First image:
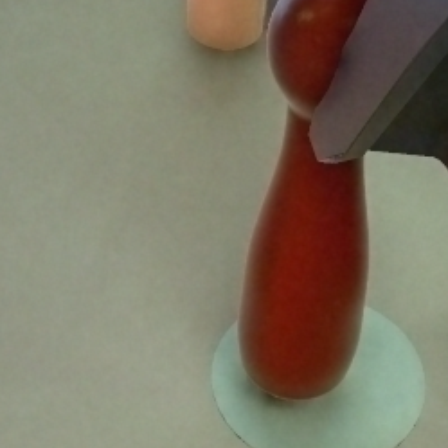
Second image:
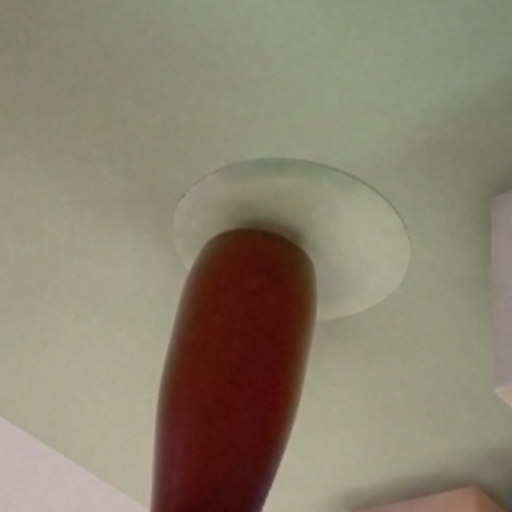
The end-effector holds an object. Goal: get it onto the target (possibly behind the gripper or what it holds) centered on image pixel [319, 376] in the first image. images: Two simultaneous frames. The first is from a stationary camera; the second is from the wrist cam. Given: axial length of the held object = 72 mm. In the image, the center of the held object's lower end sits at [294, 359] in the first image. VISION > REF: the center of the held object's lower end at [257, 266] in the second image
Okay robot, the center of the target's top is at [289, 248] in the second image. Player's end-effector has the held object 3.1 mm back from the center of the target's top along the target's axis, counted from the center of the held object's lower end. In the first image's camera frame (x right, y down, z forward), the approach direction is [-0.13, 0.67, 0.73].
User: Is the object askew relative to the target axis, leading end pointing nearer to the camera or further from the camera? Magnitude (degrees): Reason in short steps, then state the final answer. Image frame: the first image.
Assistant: Leading end at [294, 359]
50 mm back along its center line: [327, 118]
If it were straight, that would be at [327, 127]
The difference has a component of 8.1 px further from the camera
At about 5.24 px/mm, that's 8.1 / 5.24 = 1.5 mm
Its rear end leans asin(1.5 / 50) = 2° that way, so its leading end points nearer to the camera
So: 2° nearer

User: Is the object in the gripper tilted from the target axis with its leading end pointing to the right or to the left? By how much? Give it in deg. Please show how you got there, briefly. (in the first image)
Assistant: Leading end at [294, 359]
50 mm back along its center line: [327, 118]
If it were straight, that would be at [327, 127]
The difference has a component of 2.0 px to the left
At about 7.71 px/mm, that's 2.0 / 7.71 = 0.3 mm
Its rear end leans asin(0.3 / 50) = 0° that way
So: 0°

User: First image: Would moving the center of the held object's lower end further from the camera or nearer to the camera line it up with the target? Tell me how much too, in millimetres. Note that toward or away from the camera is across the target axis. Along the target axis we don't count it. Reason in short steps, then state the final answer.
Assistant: The first image: leading end at [294, 359], target at [319, 376]
The second image: leading end at [257, 266], target at [289, 248]
Let g be the gap along the axis, d the offset away from the first image's camera, and s the offset to the right in the first image
s ≈ -4.2 mm
In the first image it looks 2.0 mm out along the axis: 0.6 g + 0.8 d + 0.01 s = 2.0
In the second image it looks 3.3 mm out along the axis: 0.75 g - 0.6 d - 0.26 s = 3.3
Solving: g = 3.1 mm, d = 0.2 mm
So: 0.2 mm nearer
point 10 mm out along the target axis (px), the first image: [325, 337]
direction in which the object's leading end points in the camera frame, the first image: [-0.13, 0.70, 0.71]
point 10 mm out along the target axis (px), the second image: [279, 303]
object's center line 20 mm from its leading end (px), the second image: [232, 381]
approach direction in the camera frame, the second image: [0.17, -0.76, 0.63]
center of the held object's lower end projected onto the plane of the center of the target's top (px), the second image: [260, 250]
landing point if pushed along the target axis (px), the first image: [293, 370]

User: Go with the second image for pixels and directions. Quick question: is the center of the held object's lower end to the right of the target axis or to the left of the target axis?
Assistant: left

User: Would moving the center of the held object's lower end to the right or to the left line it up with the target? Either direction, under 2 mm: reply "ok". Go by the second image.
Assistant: right

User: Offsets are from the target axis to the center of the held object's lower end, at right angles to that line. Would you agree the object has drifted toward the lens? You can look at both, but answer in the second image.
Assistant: No

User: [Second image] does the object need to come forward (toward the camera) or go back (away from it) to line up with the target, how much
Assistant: forward, 1.5 mm
